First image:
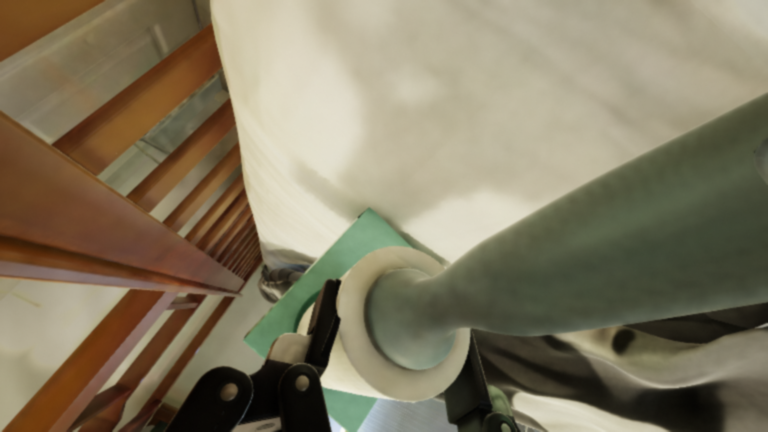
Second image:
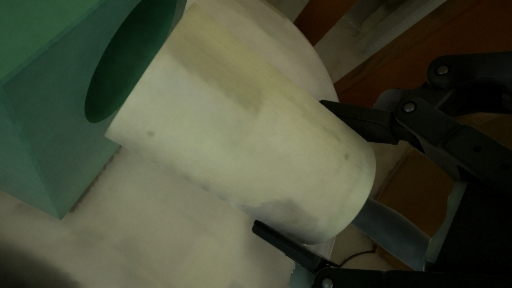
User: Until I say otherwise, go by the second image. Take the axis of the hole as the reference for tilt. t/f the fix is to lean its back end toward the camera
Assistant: true

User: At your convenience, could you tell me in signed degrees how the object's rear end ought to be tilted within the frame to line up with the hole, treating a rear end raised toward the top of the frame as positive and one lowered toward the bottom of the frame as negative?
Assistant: +2°

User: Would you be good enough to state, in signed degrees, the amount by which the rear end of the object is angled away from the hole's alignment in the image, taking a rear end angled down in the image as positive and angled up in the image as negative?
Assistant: +2°

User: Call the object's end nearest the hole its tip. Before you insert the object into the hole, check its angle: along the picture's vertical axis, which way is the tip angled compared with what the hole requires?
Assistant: Up

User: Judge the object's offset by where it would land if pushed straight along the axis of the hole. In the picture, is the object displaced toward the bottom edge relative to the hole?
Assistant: Yes

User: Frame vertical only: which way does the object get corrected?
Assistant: Toward the top

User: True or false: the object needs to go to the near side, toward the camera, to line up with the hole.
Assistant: False
